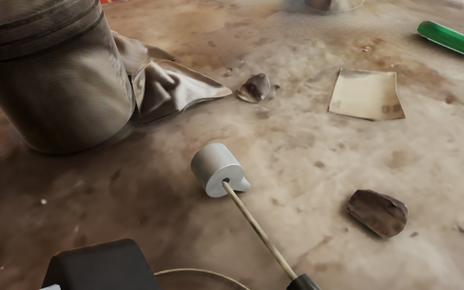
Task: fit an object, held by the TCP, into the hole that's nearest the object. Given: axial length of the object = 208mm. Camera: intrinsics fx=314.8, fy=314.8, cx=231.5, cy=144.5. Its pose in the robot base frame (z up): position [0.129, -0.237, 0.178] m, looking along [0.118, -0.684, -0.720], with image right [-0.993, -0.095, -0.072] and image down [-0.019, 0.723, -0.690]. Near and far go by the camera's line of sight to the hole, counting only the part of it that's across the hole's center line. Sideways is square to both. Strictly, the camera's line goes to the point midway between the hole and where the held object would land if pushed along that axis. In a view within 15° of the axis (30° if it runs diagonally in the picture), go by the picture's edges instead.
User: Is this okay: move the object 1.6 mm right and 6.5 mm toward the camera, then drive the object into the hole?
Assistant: Not yet. That move goes the wrong way. Shift the object 1.6 mm right and 6.5 mm away from the camera. Then push it straight in.

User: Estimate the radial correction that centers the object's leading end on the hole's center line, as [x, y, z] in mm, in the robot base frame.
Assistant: [-2.7, -1.9, -5.8]

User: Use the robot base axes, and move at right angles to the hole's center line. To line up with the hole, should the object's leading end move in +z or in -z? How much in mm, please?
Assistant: -z, 5.8 mm

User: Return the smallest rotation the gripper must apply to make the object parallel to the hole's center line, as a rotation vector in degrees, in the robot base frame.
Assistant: [0, 0, -1]

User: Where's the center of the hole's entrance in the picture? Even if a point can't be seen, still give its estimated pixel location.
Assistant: [225, 181]

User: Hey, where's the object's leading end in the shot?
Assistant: [222, 181]

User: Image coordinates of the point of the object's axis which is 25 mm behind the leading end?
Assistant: [241, 207]

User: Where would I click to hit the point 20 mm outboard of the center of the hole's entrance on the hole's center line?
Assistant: [239, 201]

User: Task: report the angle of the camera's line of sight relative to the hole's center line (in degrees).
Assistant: 56°

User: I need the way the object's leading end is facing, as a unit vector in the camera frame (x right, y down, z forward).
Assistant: [-0.51, -0.59, 0.63]

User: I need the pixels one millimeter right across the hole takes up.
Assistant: 1.4

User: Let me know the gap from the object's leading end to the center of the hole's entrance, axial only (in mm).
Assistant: 2.8 mm

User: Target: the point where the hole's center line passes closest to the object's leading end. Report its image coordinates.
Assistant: [227, 184]

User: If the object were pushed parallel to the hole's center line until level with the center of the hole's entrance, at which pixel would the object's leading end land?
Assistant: [220, 178]

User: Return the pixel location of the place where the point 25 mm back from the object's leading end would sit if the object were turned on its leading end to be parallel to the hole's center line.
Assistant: [241, 207]
